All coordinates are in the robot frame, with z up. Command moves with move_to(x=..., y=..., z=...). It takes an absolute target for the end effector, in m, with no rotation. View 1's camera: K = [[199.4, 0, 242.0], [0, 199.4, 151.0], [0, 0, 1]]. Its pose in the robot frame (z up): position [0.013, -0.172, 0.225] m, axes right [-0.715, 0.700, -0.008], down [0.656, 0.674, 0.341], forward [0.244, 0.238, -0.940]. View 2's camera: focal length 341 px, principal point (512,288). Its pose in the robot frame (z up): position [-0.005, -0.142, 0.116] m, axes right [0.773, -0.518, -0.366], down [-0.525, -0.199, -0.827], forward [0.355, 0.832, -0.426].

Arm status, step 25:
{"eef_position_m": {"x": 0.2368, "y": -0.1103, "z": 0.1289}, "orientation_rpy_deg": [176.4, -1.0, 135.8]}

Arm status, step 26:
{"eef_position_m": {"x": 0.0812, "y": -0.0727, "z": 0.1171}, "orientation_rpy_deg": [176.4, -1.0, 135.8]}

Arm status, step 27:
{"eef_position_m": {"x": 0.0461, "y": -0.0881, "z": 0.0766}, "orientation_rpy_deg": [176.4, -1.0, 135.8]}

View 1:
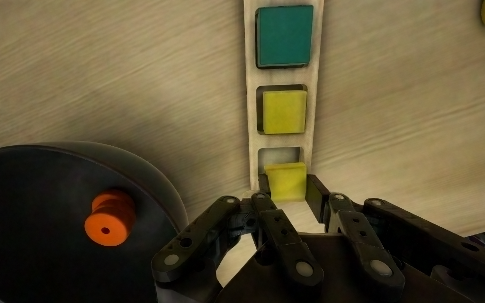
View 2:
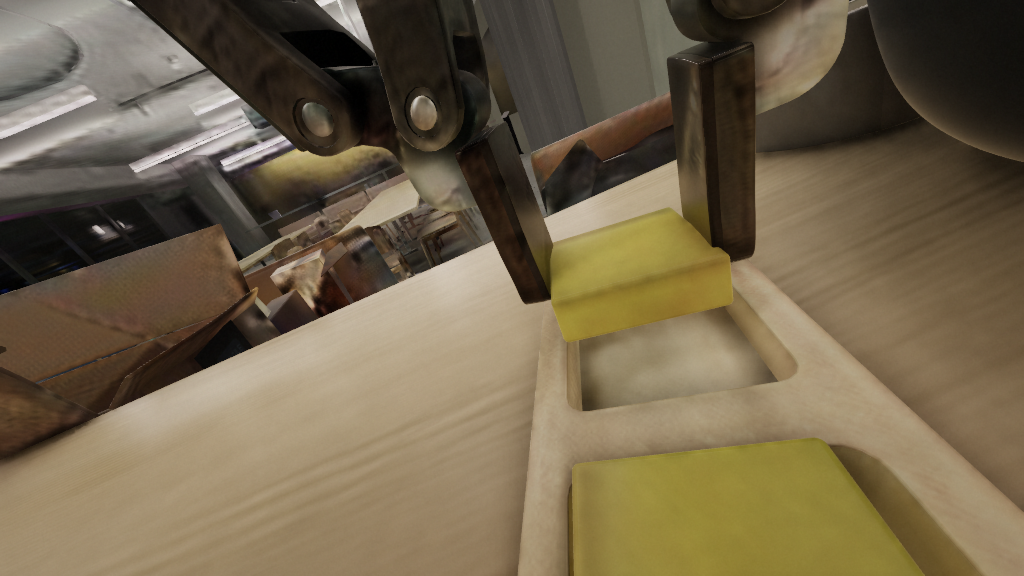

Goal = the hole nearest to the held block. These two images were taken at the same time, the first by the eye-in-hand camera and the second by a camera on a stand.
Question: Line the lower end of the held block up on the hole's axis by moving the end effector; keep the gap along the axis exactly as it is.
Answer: move_to(x=0.0426, y=-0.0957, z=0.0766)

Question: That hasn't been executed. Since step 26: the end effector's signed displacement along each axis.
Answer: {"x": -0.0351, "y": -0.0154, "z": -0.0405}
